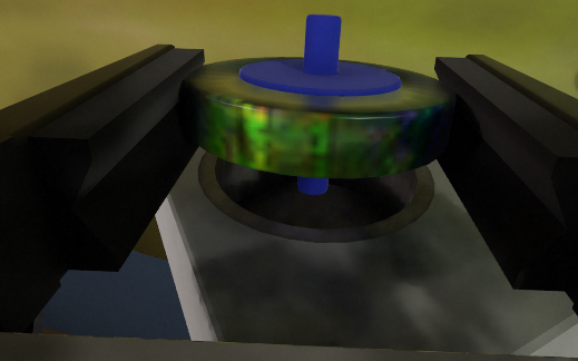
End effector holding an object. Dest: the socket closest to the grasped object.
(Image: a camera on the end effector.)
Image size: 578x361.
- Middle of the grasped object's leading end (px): x=312, y=188
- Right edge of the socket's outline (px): x=416, y=172
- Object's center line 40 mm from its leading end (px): x=323, y=30
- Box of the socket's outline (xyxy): [215, 124, 417, 229]
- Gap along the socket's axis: 3.9 mm
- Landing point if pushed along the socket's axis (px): x=311, y=201

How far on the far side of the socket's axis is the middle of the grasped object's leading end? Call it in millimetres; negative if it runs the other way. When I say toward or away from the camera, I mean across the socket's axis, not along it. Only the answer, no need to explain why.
-19.6

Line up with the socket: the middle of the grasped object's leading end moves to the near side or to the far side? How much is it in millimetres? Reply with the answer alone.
Far side, 19.6 mm

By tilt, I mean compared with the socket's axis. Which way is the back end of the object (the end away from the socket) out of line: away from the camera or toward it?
Away from the camera

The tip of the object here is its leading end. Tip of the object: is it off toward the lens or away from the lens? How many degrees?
Toward the lens, 6°

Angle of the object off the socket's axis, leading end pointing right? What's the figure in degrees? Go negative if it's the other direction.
1
